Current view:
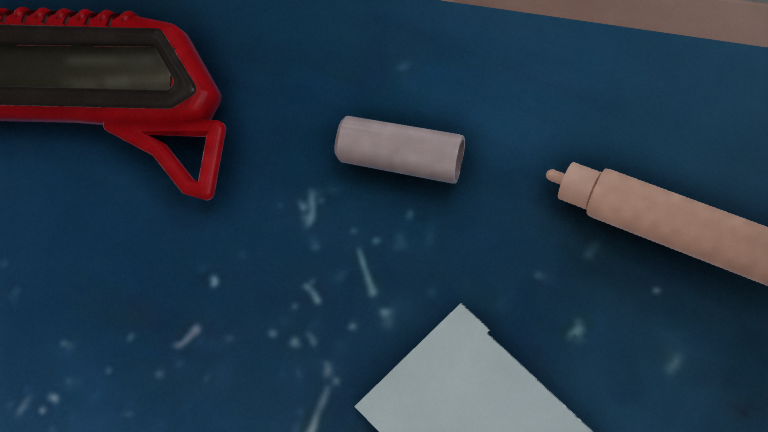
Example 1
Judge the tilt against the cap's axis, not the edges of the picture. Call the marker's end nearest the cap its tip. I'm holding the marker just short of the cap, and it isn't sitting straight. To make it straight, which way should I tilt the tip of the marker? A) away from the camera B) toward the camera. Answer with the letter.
B

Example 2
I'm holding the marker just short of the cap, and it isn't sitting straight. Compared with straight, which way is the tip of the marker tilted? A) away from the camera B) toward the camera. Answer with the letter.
A

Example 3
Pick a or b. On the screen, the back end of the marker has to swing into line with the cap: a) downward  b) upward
b

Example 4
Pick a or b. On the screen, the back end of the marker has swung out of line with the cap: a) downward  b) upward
a
